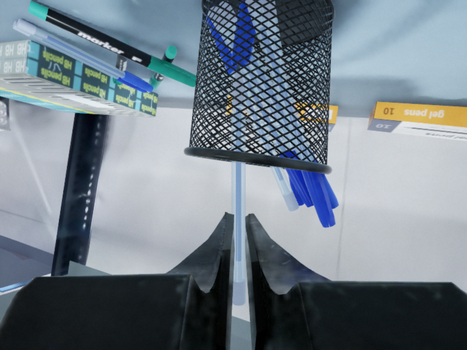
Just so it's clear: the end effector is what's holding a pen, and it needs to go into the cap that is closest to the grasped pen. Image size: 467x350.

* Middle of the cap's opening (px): [239, 64]
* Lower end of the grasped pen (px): [238, 61]
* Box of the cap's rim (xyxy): [232, 61, 245, 66]
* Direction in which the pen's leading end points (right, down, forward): [0.00, -1.00, 0.02]
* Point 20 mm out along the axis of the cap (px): [234, 99]
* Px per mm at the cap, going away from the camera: 0.6
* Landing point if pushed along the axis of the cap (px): [238, 58]

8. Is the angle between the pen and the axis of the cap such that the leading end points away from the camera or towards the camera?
Away

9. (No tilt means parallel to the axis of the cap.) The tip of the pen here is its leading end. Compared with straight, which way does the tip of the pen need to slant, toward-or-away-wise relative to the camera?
Toward the camera

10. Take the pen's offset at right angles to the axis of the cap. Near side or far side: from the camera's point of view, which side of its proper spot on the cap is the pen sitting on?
Near side

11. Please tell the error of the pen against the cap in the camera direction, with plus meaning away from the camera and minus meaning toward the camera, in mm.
-9.4 mm

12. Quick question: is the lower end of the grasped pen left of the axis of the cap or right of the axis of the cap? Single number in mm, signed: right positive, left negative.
-0.7

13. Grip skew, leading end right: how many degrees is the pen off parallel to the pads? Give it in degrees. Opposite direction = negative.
0
